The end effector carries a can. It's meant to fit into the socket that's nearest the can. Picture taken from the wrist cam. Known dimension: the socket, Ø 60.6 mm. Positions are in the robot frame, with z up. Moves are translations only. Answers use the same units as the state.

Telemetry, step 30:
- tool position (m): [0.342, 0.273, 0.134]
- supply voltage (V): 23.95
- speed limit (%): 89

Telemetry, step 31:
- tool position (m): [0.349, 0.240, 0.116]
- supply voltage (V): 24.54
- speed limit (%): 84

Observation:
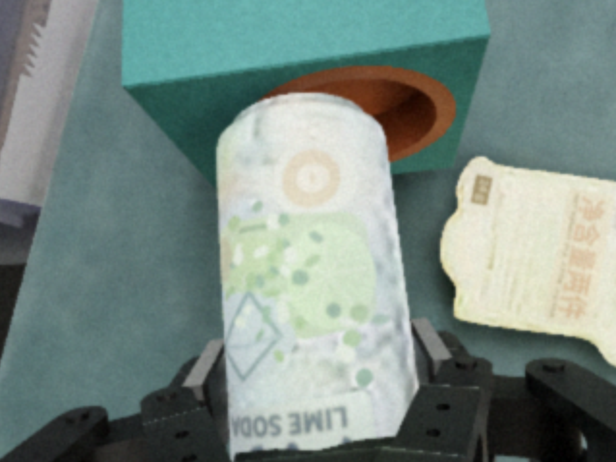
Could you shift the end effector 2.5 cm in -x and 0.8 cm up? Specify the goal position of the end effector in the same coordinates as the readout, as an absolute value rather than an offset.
[0.324, 0.240, 0.124]

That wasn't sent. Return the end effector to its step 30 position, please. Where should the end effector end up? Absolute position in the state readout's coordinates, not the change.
[0.342, 0.273, 0.134]
